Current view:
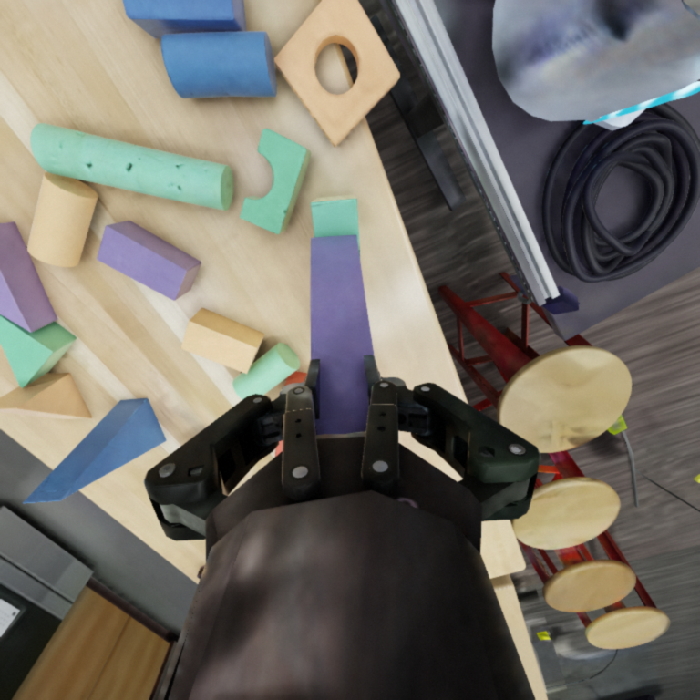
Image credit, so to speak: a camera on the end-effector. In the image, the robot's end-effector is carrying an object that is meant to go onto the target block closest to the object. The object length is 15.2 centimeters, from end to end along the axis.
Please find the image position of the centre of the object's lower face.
(337, 281)
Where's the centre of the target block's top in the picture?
(341, 293)
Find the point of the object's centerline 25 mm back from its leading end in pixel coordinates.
(336, 290)
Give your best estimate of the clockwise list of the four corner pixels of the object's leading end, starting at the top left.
(310, 237), (356, 234), (360, 320), (319, 322)
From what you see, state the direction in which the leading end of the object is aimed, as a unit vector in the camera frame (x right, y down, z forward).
[-0.02, -0.47, 0.88]
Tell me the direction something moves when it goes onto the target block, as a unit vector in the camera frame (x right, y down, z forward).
[-0.02, -0.47, 0.88]
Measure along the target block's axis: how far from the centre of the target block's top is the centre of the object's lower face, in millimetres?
Unclear from this far: about 0 to 6 mm. A closer look would settle it.
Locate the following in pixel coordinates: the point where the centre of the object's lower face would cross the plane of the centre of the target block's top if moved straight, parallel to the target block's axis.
(337, 280)
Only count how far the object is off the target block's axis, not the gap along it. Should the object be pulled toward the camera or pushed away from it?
pushed
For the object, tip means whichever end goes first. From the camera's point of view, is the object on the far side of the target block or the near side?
The near side
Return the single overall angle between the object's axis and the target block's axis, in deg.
0 degrees
